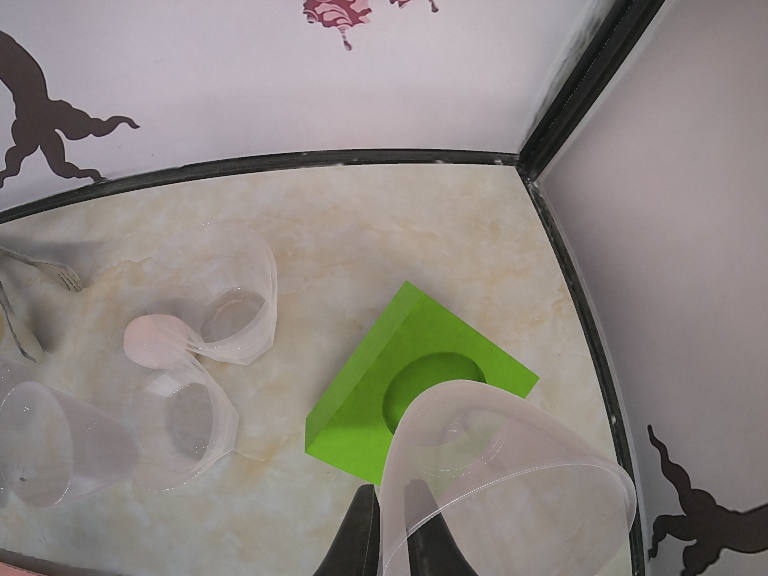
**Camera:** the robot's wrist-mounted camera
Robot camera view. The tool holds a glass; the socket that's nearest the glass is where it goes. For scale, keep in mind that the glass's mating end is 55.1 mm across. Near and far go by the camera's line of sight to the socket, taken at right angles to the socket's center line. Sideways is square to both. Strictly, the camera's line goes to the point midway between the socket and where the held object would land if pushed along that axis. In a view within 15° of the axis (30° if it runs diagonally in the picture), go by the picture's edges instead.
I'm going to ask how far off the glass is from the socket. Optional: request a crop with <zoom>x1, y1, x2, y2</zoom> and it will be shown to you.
<zoom>270, 196, 650, 576</zoom>
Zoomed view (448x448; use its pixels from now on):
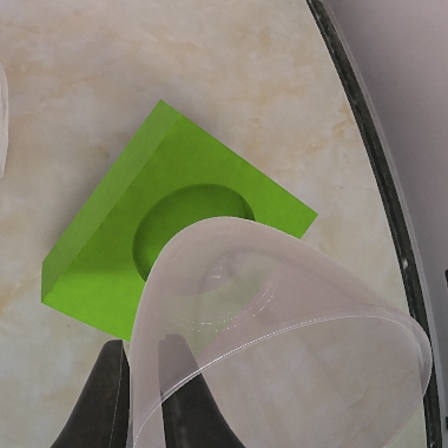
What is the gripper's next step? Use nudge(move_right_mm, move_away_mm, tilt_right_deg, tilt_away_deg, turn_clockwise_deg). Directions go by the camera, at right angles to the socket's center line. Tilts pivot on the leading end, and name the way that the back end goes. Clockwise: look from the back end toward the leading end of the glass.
nudge(0.1, 4.7, 5, 7, 0)
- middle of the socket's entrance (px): (196, 243)
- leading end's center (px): (216, 274)
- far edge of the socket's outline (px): (223, 284)
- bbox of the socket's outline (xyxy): [132, 183, 256, 296]
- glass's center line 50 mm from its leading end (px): (255, 360)
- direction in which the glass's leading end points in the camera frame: [-0.04, -0.12, 0.99]
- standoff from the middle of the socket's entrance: 31 mm
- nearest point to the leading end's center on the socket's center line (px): (221, 281)
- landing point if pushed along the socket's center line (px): (192, 236)
